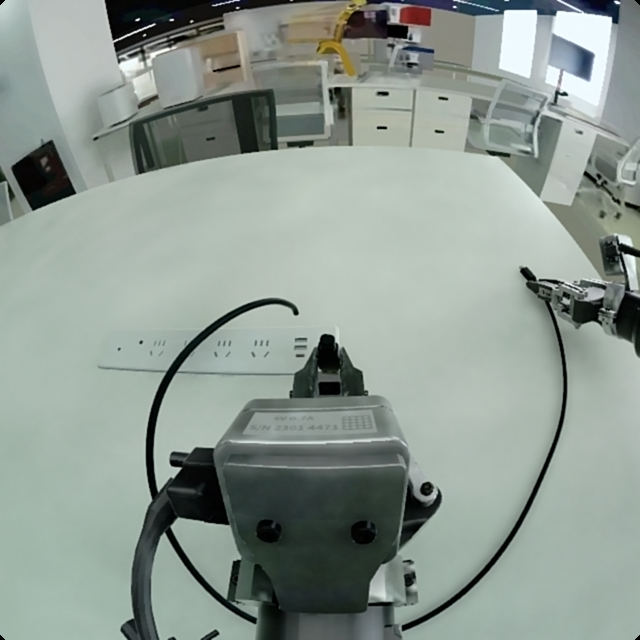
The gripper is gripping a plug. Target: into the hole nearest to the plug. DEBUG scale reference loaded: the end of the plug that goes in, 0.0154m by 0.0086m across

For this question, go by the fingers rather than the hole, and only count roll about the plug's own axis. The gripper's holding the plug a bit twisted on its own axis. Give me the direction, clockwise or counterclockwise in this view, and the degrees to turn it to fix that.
Counterclockwise, 8°
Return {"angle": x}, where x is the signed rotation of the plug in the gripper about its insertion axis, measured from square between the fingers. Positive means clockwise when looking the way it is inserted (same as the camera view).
{"angle": 8}
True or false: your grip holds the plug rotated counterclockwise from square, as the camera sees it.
False
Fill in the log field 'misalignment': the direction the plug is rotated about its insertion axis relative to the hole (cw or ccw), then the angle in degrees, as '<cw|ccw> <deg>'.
cw 7
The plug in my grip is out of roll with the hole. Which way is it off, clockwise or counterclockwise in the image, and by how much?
Clockwise, by 7°.
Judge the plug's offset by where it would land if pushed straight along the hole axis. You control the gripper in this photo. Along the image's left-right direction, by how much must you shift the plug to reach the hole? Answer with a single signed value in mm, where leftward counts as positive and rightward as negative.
+1.6 mm
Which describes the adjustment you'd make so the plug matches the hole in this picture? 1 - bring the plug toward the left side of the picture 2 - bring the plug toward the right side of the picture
1
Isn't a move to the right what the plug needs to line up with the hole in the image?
No
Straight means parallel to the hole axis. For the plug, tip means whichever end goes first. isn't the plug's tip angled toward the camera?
no
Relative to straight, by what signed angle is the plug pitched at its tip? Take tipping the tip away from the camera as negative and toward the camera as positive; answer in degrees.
-9°
